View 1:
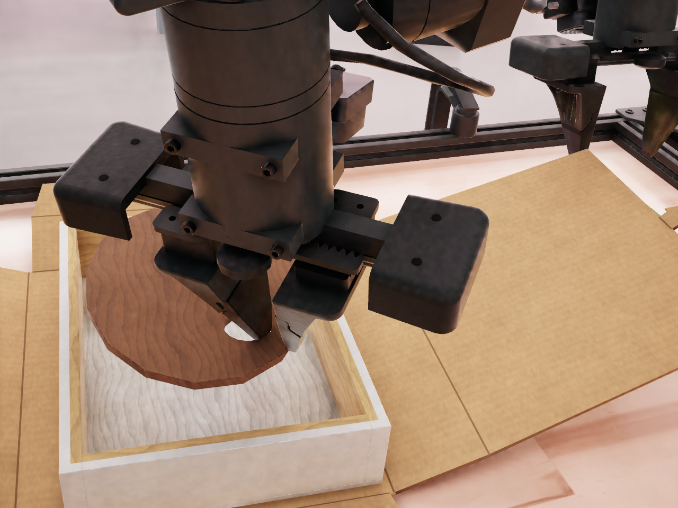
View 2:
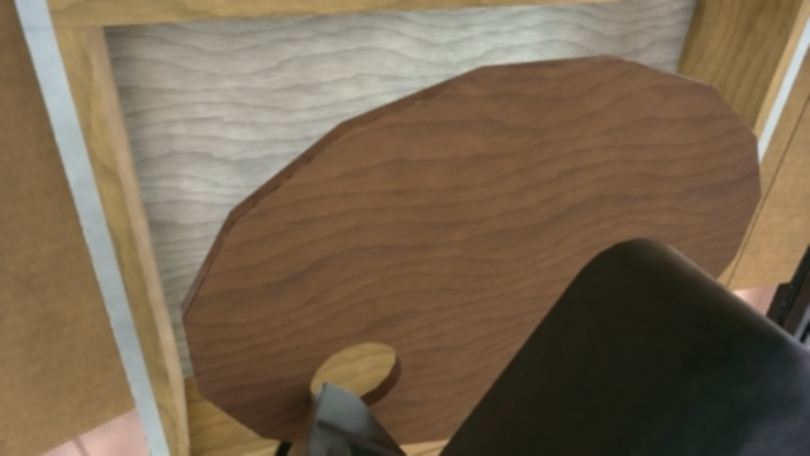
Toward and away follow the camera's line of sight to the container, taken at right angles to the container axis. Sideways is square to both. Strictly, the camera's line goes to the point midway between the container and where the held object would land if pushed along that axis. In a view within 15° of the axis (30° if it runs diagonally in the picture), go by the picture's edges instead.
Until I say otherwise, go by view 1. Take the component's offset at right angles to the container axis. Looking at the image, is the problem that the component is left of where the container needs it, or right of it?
It's left of it.
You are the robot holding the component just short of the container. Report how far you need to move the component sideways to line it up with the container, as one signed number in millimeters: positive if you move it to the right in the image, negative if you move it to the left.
+3.4 mm
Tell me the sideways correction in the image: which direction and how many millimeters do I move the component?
Right, 3.4 mm
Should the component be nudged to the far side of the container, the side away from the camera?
Yes
